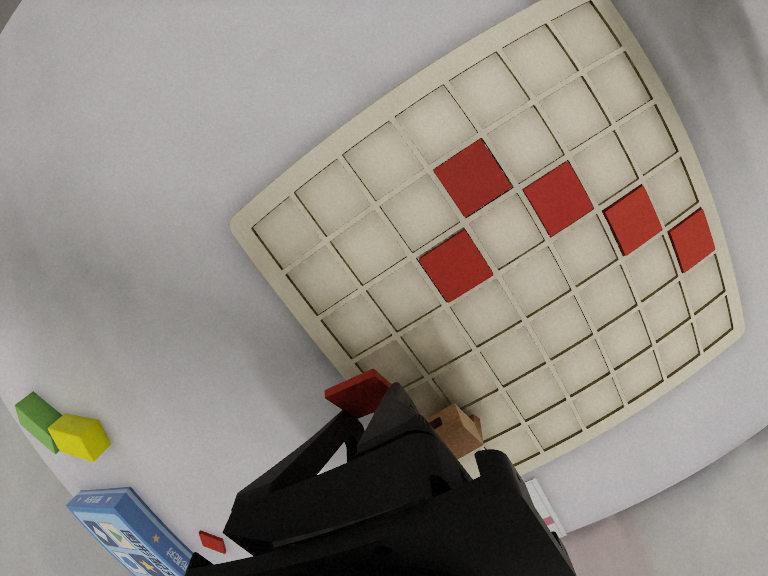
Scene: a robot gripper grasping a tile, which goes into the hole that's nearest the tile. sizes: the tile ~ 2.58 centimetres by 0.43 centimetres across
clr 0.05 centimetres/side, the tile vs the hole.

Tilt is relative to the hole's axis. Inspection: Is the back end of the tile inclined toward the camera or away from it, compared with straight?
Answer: The back end is inclined 9° toward the camera.
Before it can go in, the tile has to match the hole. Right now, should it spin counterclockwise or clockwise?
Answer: counterclockwise
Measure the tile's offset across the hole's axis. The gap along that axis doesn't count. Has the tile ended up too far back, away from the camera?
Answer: Yes
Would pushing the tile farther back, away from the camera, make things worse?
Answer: Yes
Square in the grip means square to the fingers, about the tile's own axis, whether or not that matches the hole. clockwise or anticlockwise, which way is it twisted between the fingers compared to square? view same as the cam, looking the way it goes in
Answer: clockwise
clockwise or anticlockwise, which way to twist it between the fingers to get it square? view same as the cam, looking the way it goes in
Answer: anticlockwise
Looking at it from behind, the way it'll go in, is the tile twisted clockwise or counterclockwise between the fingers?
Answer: clockwise
